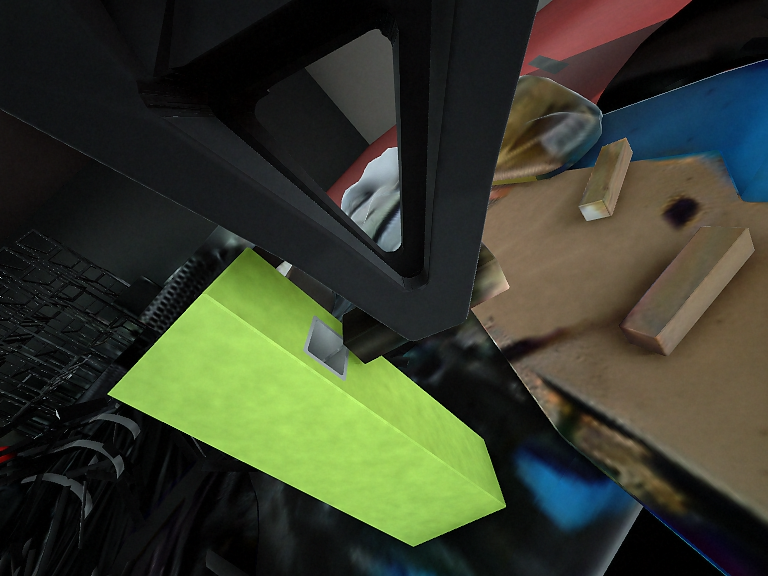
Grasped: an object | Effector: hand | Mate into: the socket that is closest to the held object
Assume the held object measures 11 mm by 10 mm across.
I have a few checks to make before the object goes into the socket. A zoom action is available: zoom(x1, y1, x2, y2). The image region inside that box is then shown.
zoom(280, 300, 390, 410)
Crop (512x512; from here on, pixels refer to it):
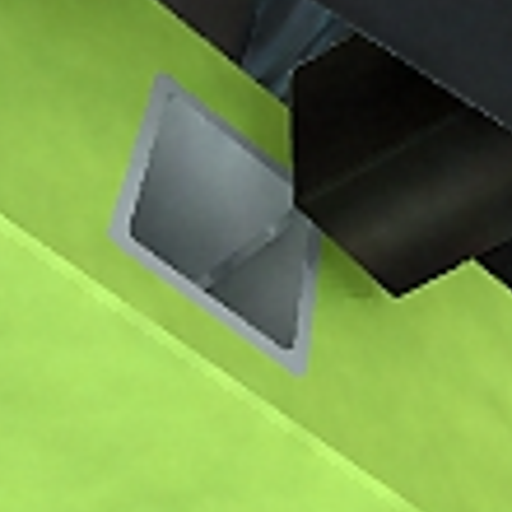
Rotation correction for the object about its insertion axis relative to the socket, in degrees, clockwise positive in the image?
+9
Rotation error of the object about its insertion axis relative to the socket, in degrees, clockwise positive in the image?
-9
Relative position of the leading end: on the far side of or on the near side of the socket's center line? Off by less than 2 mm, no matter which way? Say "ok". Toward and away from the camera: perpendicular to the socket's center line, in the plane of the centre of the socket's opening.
Far side
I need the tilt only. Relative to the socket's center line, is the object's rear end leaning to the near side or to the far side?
Far side
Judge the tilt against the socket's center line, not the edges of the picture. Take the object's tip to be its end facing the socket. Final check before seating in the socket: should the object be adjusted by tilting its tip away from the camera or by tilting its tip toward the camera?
It should be adjusted by tilting its tip 6° away from the camera.
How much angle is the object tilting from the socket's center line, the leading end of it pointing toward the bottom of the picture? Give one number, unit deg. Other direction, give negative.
-8
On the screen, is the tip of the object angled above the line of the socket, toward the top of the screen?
Yes
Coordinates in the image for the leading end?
(339, 185)
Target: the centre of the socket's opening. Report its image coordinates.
(228, 217)
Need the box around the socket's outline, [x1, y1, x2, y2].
[126, 89, 312, 356]
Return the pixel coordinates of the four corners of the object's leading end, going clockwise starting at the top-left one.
(284, 69), (381, 166), (396, 306), (288, 208)
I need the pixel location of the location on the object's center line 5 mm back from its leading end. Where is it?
(412, 144)
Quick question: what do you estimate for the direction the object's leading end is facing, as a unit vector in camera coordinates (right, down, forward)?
[-0.84, 0.49, 0.22]
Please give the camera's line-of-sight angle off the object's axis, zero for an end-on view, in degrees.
68
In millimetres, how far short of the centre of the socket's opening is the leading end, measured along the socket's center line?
4 mm
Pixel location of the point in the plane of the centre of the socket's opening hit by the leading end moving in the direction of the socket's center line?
(295, 218)
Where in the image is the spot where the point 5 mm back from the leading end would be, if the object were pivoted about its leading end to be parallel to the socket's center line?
(402, 136)
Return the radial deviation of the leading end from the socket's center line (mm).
6
